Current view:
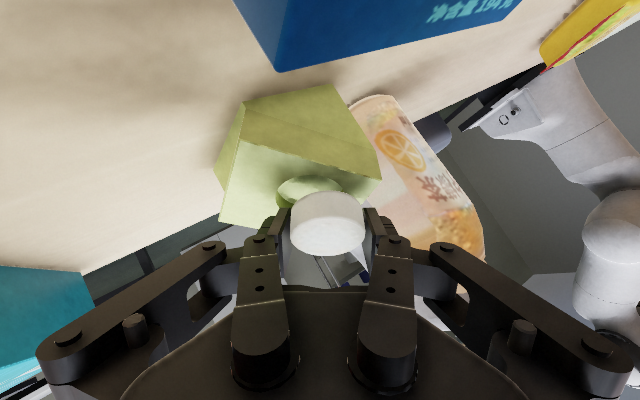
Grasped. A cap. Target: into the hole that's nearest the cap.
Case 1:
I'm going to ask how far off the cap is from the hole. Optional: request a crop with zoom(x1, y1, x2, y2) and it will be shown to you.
zoom(240, 120, 410, 290)
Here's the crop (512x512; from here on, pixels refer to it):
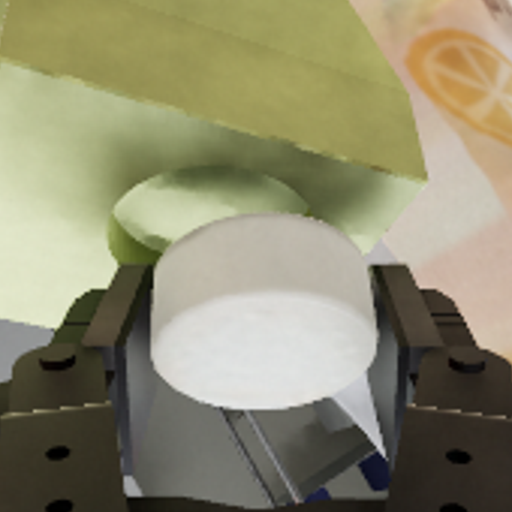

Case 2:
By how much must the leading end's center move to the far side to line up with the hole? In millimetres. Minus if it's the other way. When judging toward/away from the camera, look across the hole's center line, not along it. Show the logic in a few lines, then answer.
Leading end at [260, 279], hole at [211, 238]
Gap along the axis ≈ 11.6 mm
Pushed straight in, it lands at [257, 230]
Its miss has a component of 6.7 px to the near side
Scale that way ≈ 3.32 px/mm
Offset = 6.7 / 3.32 = 2.0 mm
=> 2.0

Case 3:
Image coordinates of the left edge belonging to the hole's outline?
[106, 242]

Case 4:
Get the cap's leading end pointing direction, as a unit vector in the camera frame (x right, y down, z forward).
[-0.03, -0.78, 0.62]

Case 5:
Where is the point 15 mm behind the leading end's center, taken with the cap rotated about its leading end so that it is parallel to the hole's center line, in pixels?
[263, 349]

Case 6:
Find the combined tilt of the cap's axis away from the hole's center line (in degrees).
1°
